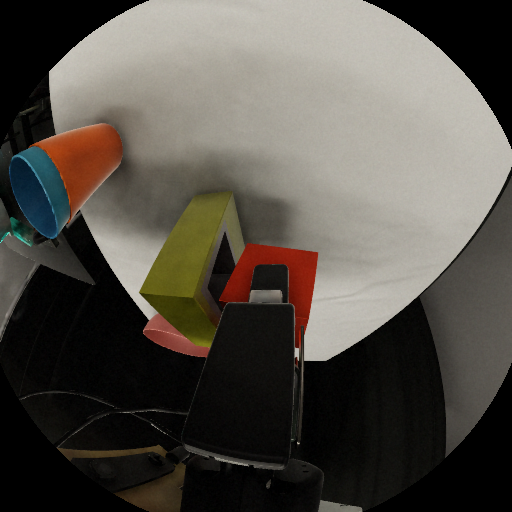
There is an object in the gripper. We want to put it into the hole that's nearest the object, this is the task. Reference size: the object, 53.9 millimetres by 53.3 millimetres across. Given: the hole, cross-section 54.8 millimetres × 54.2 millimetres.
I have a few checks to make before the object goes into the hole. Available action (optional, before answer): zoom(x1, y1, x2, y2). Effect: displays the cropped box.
zoom(160, 190, 330, 360)
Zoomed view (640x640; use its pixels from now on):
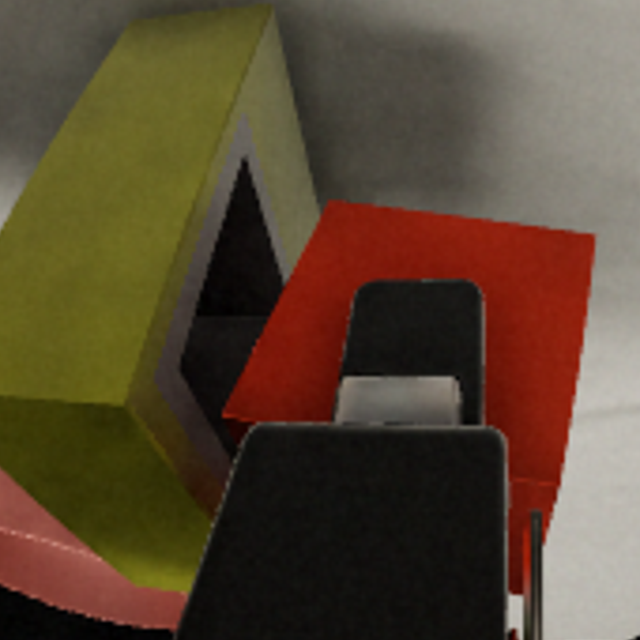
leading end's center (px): [305, 379]
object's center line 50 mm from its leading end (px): [545, 424]
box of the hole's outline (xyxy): [178, 152, 294, 507]
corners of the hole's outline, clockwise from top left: [244, 152], [294, 316], [259, 507], [178, 368]
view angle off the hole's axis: 72.3 deg
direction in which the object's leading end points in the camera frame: [-0.95, -0.14, 0.29]
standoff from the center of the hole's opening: 11.6 mm
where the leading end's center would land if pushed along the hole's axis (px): [252, 378]
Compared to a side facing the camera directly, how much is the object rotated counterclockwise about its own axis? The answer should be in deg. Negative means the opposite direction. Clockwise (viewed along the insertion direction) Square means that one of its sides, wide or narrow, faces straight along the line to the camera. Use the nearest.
-31.4
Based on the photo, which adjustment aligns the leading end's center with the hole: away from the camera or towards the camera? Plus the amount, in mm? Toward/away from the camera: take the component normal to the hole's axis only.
Can't tell exactly from this view: somewhere between 5.0 mm towards and 6.0 mm away. I'd look again from closer, or from another side.
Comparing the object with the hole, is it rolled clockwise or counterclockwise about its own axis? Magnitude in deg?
clockwise, 1.5 deg
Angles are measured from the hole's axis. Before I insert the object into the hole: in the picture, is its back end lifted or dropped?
Dropped
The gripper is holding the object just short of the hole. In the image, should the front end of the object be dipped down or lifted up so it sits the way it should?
down
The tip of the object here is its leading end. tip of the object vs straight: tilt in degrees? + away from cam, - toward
+7.0°
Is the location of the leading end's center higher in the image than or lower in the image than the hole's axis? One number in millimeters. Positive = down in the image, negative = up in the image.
+8.9
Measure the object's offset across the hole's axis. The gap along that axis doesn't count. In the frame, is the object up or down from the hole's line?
It's down from the line in the frame.
